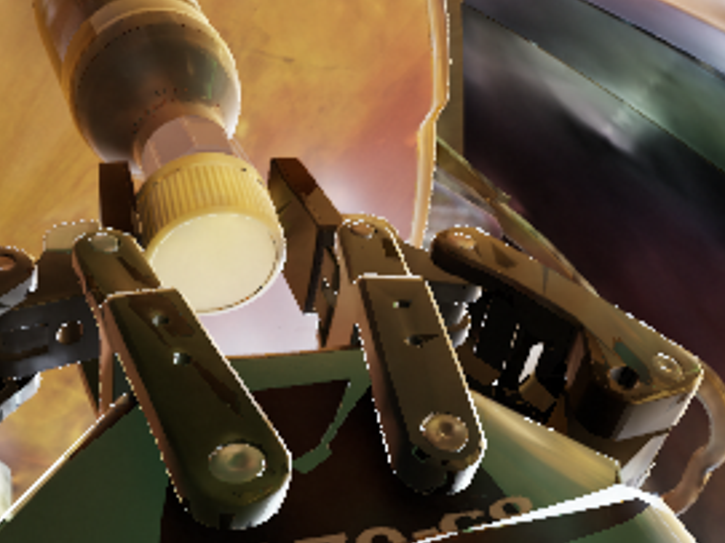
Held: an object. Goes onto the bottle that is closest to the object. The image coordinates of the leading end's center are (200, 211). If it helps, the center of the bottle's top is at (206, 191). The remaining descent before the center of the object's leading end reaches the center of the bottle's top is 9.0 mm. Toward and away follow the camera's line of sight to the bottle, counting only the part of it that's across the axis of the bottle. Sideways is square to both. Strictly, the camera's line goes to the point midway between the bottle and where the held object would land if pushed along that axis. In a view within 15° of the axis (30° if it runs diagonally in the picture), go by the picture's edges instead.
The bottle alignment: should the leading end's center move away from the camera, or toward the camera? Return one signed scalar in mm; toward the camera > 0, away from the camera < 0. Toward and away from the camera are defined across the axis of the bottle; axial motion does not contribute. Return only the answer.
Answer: -2.1

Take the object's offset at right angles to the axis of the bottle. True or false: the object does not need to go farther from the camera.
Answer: False

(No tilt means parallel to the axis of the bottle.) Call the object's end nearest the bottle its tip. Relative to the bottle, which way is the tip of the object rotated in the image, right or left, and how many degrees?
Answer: Right, 7 degrees
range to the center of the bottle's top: 17.6 cm
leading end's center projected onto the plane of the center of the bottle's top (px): (191, 191)
